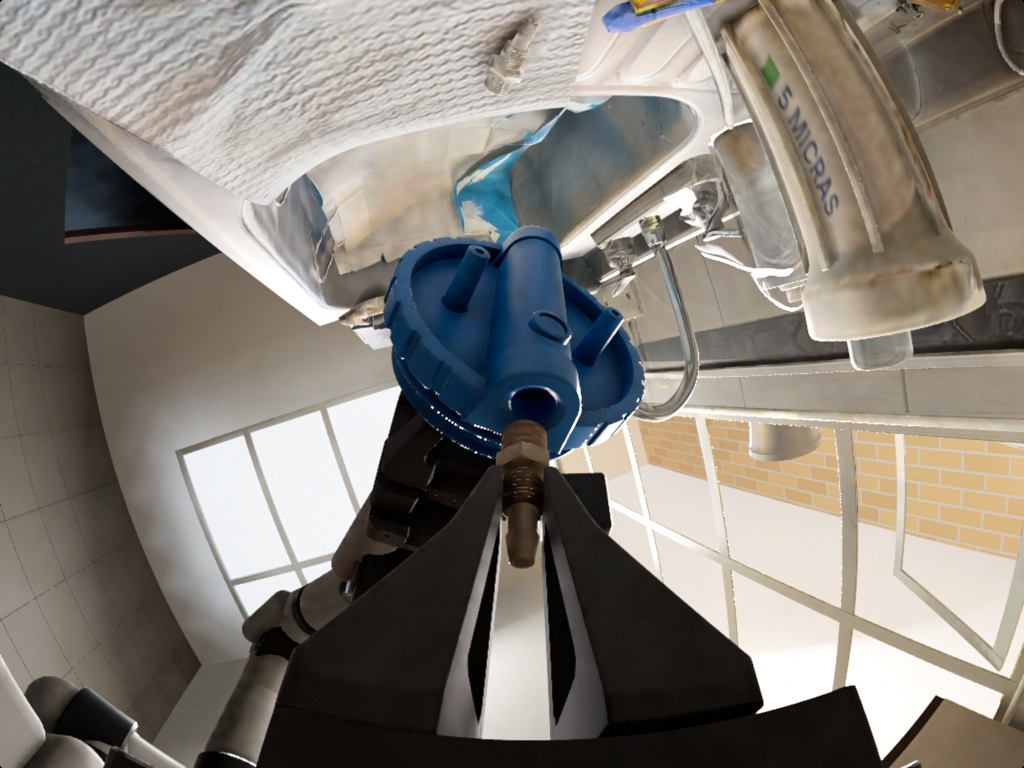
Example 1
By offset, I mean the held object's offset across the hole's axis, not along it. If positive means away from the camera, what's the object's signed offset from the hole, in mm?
+9.1 mm
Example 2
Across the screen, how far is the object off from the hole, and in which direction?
2.4 mm to the left
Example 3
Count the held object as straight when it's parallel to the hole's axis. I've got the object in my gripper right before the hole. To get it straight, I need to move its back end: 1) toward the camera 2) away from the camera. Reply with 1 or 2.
2
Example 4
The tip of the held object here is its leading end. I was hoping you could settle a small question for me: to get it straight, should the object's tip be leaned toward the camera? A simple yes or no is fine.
Yes
